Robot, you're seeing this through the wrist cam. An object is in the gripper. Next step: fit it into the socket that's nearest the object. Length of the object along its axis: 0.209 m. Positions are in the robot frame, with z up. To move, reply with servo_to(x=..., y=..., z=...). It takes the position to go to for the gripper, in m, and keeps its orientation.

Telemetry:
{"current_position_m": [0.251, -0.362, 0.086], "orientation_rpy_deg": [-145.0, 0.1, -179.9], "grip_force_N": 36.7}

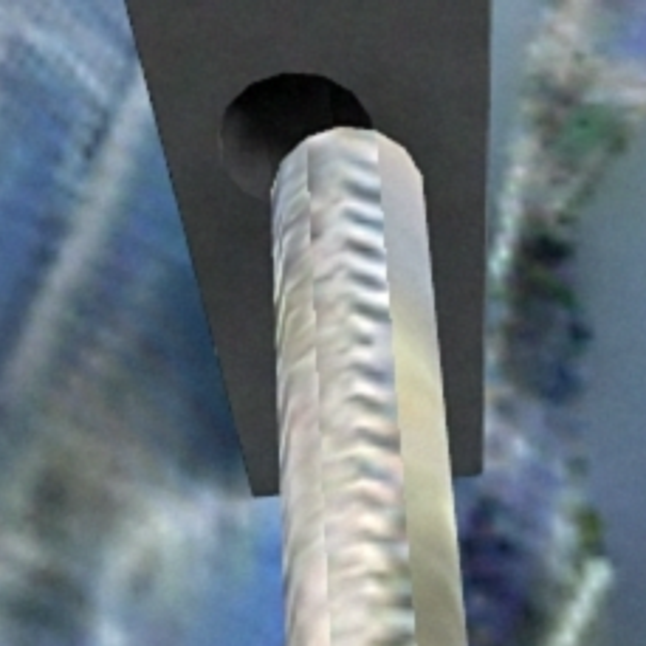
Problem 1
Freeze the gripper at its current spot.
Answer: servo_to(x=0.251, y=-0.362, z=0.086)
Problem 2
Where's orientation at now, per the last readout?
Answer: [-145.0, 0.1, -179.9]
